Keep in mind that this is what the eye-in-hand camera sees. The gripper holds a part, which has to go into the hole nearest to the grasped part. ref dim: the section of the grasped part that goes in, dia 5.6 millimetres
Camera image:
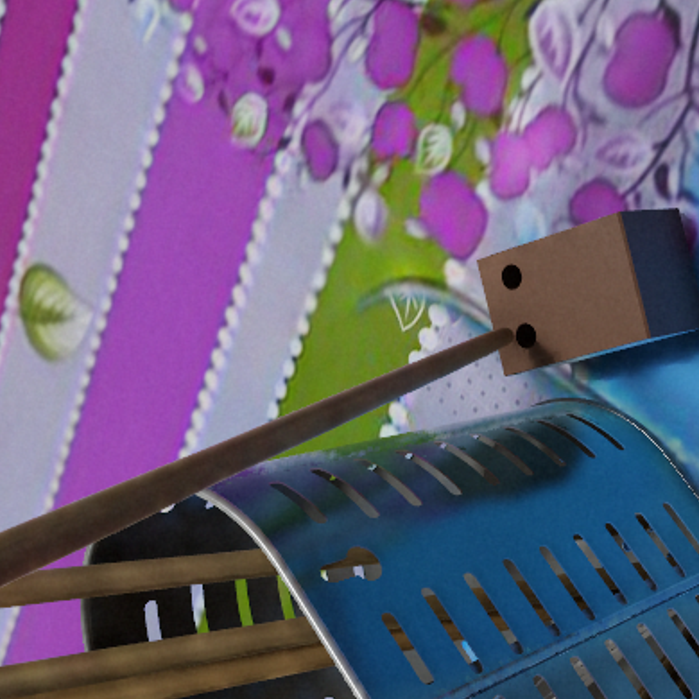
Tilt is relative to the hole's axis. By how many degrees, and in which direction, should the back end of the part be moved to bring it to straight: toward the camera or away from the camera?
11°, away from the camera

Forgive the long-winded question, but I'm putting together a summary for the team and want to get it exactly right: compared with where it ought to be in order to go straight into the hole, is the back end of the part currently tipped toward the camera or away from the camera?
Toward

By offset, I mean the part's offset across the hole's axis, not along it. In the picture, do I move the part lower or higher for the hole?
Move it lower in the picture.

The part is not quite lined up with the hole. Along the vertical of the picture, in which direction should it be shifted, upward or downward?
Downward

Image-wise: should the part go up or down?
Down

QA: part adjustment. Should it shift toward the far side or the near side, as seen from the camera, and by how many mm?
Near side, 2.8 mm

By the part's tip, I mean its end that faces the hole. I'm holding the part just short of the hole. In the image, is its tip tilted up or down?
Up
